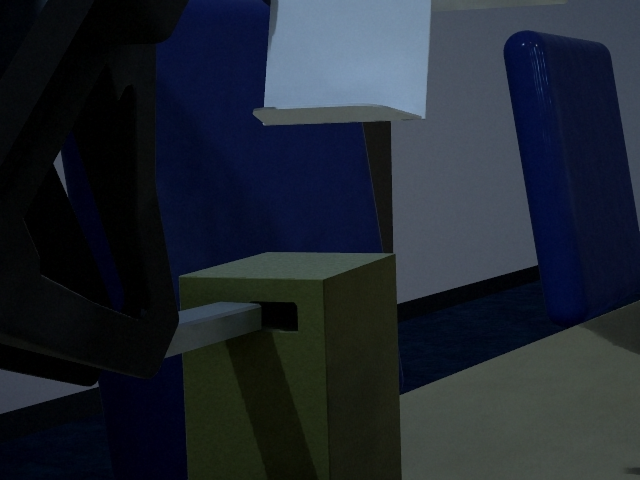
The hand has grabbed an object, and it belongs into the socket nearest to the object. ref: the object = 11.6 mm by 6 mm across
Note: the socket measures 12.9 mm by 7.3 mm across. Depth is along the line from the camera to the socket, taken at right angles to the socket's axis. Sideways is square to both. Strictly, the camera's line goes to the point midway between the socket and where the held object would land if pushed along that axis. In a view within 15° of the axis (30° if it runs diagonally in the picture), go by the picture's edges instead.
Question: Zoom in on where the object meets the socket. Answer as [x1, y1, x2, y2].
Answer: [120, 220, 300, 400]
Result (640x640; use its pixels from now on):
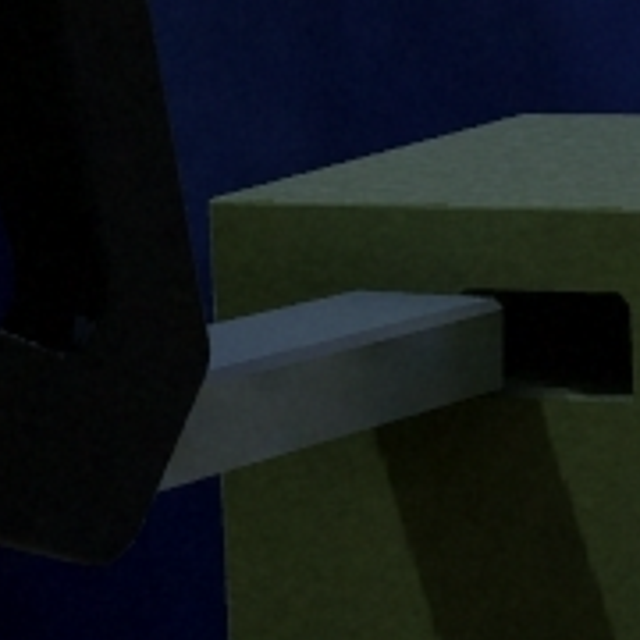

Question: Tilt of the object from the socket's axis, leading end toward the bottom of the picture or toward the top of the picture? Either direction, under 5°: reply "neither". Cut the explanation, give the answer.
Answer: neither

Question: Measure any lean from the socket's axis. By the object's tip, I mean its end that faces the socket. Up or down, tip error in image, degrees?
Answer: Down 2.5°

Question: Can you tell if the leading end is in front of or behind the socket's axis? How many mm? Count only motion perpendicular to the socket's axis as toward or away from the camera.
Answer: behind, 7.6 mm

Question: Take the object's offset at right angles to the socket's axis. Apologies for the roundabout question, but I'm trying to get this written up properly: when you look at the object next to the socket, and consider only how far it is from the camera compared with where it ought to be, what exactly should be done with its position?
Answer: Move it closer to the camera

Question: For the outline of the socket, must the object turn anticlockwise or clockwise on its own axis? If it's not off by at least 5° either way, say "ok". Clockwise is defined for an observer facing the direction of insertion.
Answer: ok

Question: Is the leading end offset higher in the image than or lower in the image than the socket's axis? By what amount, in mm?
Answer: higher, 3.2 mm

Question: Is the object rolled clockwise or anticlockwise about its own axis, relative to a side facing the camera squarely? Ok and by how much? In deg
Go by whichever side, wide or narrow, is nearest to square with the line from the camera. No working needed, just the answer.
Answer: clockwise, 16.3°
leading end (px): [424, 338]
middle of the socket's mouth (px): [542, 344]
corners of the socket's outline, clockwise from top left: [453, 288], [629, 293], [633, 402], [457, 395]
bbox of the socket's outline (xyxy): [453, 288, 633, 402]
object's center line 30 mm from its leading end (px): [205, 396]
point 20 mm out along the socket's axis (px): [410, 397]
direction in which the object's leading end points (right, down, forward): [0.38, -0.06, 0.92]
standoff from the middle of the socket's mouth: 1.0 mm
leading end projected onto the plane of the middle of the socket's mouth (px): [431, 336]
